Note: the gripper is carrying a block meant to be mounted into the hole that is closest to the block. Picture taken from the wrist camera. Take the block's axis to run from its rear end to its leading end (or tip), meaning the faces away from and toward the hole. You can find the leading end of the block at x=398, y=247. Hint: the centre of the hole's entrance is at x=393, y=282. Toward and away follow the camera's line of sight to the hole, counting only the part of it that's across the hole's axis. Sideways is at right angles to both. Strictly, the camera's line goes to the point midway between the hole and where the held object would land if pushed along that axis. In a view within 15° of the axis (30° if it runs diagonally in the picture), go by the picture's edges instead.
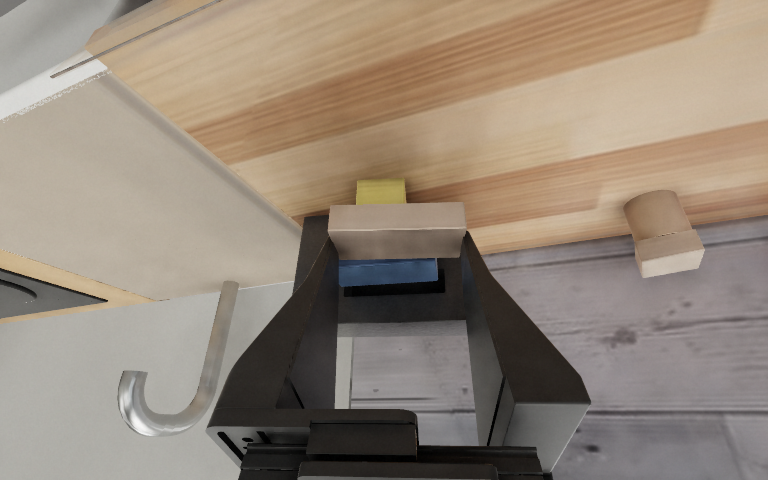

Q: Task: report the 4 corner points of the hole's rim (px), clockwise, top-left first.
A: x=345, y=273, x=444, y=268, x=445, y=293, x=343, y=297
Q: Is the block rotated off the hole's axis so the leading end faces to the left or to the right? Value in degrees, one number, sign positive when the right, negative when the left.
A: -7
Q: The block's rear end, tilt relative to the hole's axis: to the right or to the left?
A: right
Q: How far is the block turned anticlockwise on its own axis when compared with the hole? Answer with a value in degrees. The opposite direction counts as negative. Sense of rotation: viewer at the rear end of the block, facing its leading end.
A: 1
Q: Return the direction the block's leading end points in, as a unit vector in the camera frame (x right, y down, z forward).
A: [0.07, 0.49, 0.87]
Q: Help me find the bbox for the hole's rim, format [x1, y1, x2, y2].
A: [343, 268, 445, 297]
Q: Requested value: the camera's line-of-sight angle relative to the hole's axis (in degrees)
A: 23
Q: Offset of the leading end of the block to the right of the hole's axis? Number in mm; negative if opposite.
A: 10.4
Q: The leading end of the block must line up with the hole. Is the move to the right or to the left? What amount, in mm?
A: 10.4 mm left
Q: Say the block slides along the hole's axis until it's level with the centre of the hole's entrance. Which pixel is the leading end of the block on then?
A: x=409, y=275
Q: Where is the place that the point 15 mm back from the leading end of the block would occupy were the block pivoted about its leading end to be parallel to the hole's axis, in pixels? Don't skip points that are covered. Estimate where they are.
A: x=393, y=232
